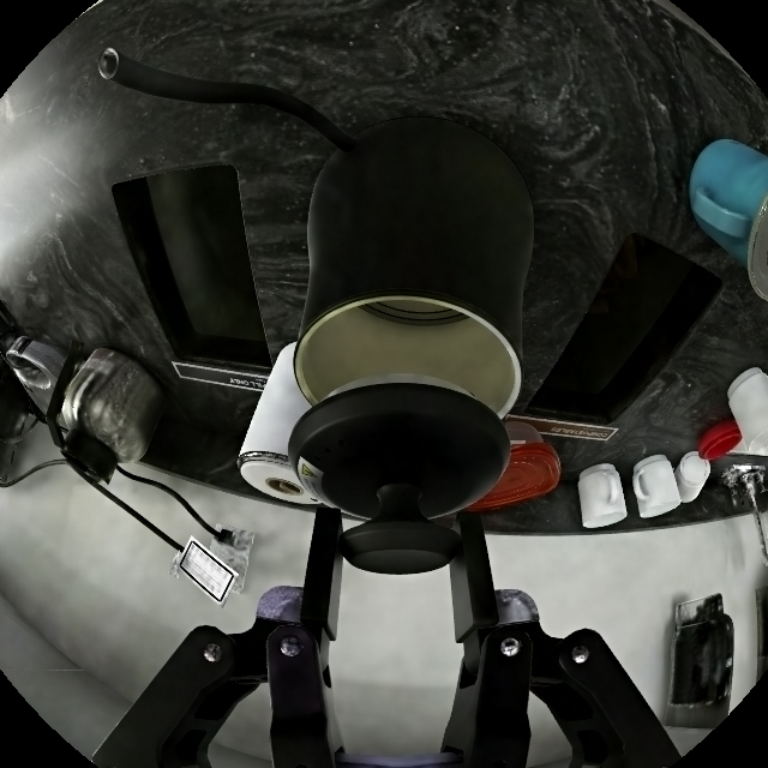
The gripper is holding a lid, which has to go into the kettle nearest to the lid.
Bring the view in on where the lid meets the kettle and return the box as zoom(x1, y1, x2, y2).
zoom(150, 200, 620, 670)
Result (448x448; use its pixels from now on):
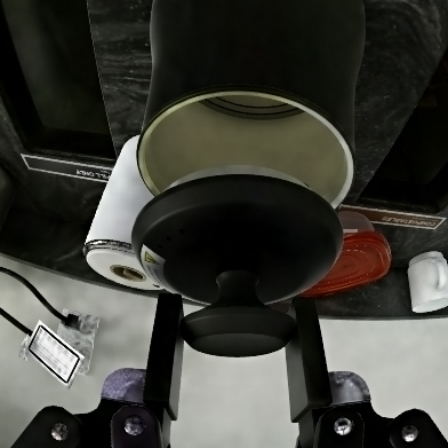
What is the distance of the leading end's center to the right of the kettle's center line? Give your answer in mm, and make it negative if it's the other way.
-0.6
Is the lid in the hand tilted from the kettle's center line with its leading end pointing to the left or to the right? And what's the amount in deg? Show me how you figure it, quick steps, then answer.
Leading end at (237, 229)
30 mm back along its center line: (237, 298)
If it were straight, that would be at (228, 301)
The difference has a component of 8.2 px to the right
At about 2.88 px/mm, that's 8.2 / 2.88 = 2.8 mm
Its back end leans asin(2.8 / 30) = 5° that way, so its leading end points to the left
Answer: 5° left
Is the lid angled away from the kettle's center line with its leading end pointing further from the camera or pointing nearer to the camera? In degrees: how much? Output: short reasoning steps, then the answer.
Leading end at (237, 229)
30 mm back along its center line: (237, 298)
If it were straight, that would be at (228, 301)
The difference has a component of 3.1 px nearer to the camera
At about 0.82 px/mm, that's 3.1 / 0.82 = 3.8 mm
Its back end leans asin(3.8 / 30) = 7° that way, so its leading end points further from the camera
Answer: 7° further
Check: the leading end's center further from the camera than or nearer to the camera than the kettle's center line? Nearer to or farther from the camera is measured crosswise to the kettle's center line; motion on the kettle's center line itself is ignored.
further
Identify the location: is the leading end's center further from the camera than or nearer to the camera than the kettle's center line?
further
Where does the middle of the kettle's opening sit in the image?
(244, 181)
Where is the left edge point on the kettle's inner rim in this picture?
(143, 170)
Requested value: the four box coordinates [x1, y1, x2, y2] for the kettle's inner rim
[144, 95, 347, 233]
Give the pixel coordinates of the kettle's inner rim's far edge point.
(238, 232)
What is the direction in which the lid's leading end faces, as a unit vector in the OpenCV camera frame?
[0.02, -0.68, 0.73]
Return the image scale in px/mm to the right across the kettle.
2.7
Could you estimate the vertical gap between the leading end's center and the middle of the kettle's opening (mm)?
9.1
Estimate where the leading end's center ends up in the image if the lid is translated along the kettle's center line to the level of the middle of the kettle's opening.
(239, 210)
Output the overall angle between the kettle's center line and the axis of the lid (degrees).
9
